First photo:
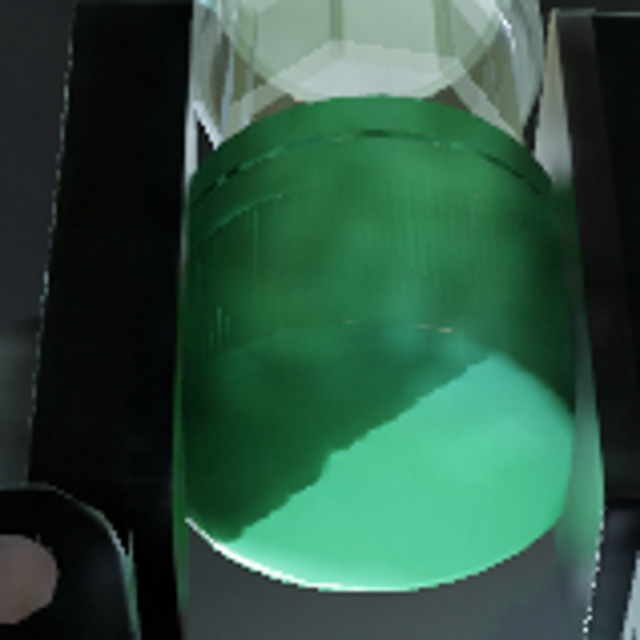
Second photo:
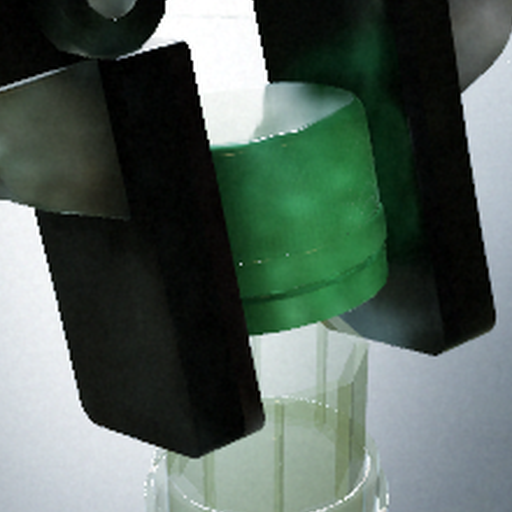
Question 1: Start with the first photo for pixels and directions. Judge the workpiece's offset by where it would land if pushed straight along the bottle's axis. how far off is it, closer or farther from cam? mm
farther, 0.6 mm

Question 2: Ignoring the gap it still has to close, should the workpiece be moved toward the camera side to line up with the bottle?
Yes

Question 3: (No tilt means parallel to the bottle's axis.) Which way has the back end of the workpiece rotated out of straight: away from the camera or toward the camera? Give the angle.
Away from the camera, 14°
